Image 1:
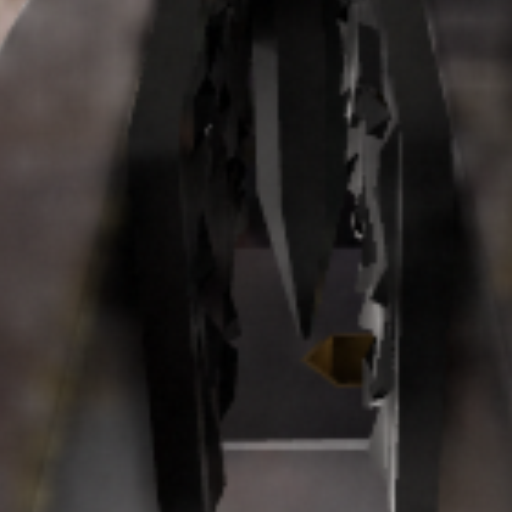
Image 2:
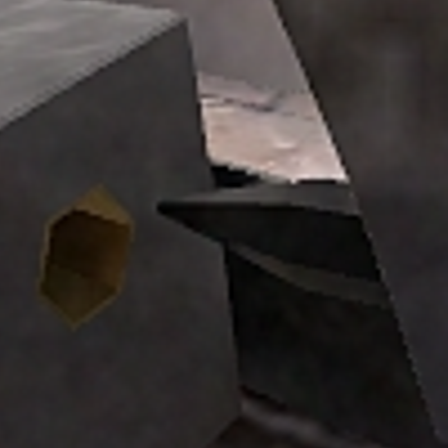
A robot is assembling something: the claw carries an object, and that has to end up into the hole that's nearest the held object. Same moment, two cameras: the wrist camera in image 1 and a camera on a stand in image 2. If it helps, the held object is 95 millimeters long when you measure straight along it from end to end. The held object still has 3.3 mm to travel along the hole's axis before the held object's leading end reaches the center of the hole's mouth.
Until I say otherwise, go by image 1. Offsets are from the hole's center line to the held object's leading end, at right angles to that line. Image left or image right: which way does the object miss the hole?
Image left
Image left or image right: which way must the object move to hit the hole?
Image right
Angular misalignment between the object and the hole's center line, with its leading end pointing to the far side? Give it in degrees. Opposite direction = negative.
6
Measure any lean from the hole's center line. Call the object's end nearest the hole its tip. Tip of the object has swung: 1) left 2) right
2
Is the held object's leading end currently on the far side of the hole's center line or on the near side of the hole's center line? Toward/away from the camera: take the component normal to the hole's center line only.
Near side
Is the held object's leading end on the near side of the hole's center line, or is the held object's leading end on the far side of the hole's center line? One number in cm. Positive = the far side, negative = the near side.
-0.3
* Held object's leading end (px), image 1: (305, 337)
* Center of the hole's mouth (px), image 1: (363, 358)
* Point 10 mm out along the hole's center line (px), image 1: (365, 253)
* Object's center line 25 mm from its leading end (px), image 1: (299, 68)
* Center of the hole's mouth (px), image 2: (87, 258)
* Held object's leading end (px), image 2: (159, 206)
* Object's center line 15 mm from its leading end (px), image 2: (325, 236)
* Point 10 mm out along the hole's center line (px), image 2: (186, 295)
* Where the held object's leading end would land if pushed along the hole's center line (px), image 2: (127, 196)
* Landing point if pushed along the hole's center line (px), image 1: (305, 372)
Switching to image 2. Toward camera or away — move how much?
2 mm toward the camera.
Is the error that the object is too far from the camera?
Yes
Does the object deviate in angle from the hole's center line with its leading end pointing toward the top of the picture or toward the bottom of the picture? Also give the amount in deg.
Down, 6°
